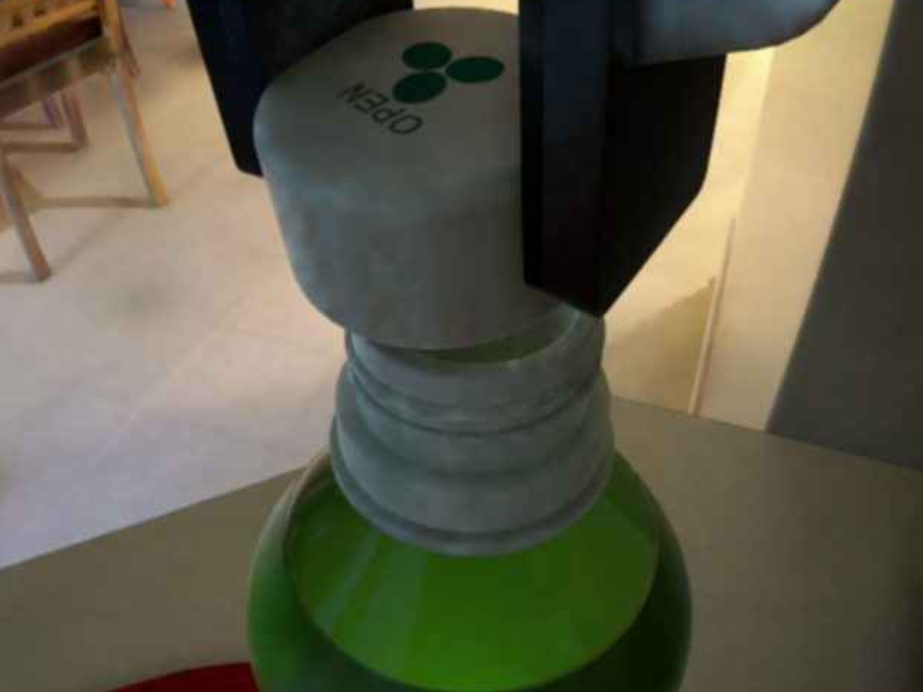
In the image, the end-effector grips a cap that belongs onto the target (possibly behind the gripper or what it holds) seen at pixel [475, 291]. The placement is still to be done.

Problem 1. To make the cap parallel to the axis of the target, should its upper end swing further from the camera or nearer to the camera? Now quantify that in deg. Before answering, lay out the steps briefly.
Lower end at x=446, y=234
10 mm back along its center line: x=435, y=152
If it were straight, that would be at x=446, y=142
The difference has a component of 8.0 px nearer to the camera
At about 5.28 px/mm, that's 8.0 / 5.28 = 1.5 mm
Its upper end leans asin(1.5 / 10) = 9° that way, so its lower end points further from the camera
Answer: 9° further

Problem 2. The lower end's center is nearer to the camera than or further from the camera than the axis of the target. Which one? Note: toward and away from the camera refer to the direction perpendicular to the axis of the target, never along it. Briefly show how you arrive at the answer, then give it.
Lower end at x=446, y=234, target at x=475, y=291
Gap along the axis ≈ 5.4 mm
Pushed straight on, it lands at x=446, y=279
Its miss has a component of 11.5 px further from the camera
Scale that way ≈ 6.13 px/mm
Offset = 11.5 / 6.13 = 1.9 mm
Answer: further

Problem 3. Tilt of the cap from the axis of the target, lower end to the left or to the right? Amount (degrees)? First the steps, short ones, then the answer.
Lower end at x=446, y=234
10 mm back along its center line: x=435, y=152
If it were straight, that would be at x=446, y=142
The difference has a component of 10.5 px to the left
At about 11.3 px/mm, that's 10.5 / 11.3 = 0.9 mm
Its upper end leans asin(0.9 / 10) = 5° that way, so its lower end points to the right
Answer: 5° right

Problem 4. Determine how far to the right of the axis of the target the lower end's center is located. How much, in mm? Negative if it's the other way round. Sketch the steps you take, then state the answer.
Lower end at x=446, y=234, target at x=475, y=291
Gap along the axis ≈ 5.4 mm
Pushed straight on, it lands at x=446, y=279
Its miss has a component of 29.2 px to the left
Scale that way ≈ 10.12 px/mm
Offset = 29.2 / 10.12 = 2.9 mm
Answer: -2.9

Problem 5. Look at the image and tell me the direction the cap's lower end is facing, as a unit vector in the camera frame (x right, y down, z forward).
[0.05, 0.60, 0.80]

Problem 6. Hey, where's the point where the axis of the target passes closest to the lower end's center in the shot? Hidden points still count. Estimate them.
x=476, y=246
